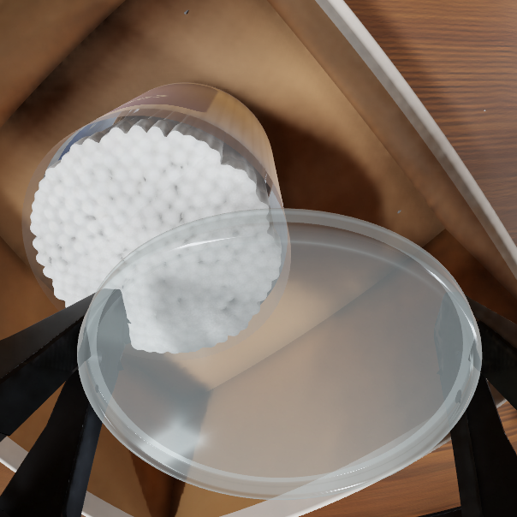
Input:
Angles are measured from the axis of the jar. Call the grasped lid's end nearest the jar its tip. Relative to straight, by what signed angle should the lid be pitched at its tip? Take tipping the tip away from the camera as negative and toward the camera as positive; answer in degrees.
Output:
-2°
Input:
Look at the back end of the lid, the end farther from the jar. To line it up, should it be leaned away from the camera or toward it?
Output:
Toward it
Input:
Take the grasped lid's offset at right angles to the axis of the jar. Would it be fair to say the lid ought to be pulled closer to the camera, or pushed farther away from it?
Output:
pulled
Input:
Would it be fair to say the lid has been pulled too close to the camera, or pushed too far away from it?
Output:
pushed
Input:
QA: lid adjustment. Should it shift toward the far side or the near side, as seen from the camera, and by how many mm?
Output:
Near side, 4.8 mm
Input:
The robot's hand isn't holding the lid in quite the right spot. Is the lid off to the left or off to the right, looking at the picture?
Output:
It's off to the right.
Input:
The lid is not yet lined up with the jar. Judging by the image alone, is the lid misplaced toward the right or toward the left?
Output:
Toward the right
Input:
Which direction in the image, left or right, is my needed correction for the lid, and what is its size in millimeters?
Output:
Left, 33.8 mm
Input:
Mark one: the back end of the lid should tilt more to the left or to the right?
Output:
right
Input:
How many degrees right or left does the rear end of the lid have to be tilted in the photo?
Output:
4° right.
